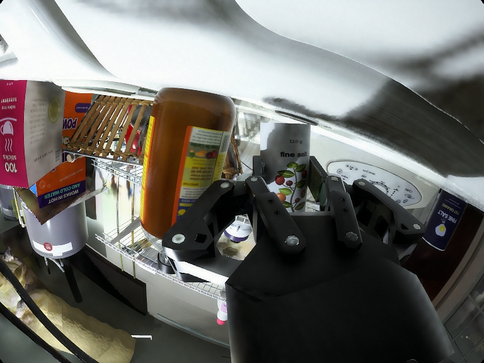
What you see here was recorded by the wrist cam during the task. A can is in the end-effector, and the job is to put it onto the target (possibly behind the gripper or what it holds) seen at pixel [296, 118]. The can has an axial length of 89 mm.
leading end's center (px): (285, 123)
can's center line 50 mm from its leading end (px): (283, 183)
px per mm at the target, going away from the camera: 0.1
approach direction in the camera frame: [0.26, -0.92, -0.30]
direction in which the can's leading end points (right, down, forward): [-0.01, -0.96, -0.28]
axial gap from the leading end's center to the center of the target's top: 6.9 mm
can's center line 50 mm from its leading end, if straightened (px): (267, 180)
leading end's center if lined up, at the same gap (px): (293, 126)
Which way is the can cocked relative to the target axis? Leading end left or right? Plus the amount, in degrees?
left, 15.6°
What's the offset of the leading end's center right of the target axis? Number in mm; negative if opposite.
-7.5
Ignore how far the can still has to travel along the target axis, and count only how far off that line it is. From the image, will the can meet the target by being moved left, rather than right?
No
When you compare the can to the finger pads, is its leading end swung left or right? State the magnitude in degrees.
right, 0.2°
